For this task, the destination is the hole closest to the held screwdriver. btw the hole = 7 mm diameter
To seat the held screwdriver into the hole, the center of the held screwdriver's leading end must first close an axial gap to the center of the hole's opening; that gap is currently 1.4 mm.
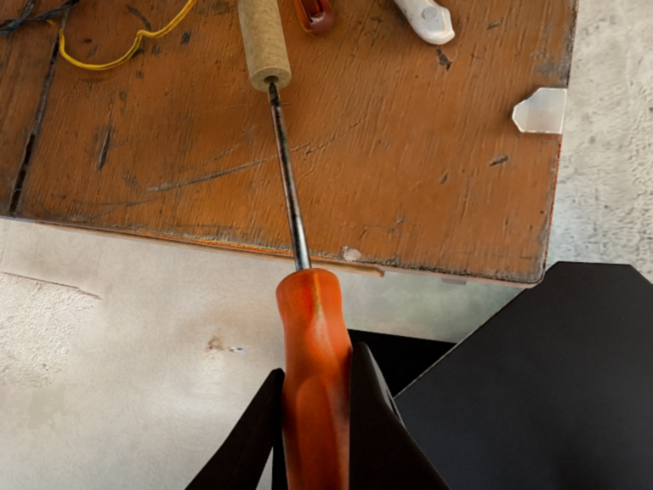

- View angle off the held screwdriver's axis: 36 deg
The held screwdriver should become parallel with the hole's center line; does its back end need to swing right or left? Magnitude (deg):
0 deg
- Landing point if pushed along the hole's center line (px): (271, 80)
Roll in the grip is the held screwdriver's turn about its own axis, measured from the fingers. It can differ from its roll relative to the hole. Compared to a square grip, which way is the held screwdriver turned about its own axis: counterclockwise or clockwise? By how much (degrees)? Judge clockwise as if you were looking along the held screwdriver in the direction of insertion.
Unclear from this view: somewhere between 23 deg clockwise and 11 deg counterclockwise. A closer look or another angle would help.
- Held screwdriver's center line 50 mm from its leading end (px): (285, 160)
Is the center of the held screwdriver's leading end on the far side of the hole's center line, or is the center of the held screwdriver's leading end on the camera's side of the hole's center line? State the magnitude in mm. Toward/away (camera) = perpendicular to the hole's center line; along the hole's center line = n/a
0 mm
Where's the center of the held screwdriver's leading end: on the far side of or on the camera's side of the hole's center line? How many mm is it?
0 mm
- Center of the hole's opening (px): (271, 80)
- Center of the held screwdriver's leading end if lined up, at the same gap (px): (271, 82)
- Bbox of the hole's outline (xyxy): [263, 75, 278, 84]
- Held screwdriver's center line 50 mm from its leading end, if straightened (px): (290, 184)
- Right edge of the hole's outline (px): (278, 78)
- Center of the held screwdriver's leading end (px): (272, 83)
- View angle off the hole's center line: 57 deg
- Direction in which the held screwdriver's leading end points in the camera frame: [-0.17, -0.81, 0.56]
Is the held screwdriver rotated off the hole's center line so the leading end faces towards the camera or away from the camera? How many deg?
Away, 21 deg
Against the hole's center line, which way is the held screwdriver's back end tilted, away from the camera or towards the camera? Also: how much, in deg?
Towards, 21 deg
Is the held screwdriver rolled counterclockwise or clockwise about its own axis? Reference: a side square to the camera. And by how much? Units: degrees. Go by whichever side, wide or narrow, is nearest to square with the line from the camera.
Hard to tell from this view: probably between 4 deg clockwise and 30 deg counterclockwise. I'd look again from closer, or from another side.
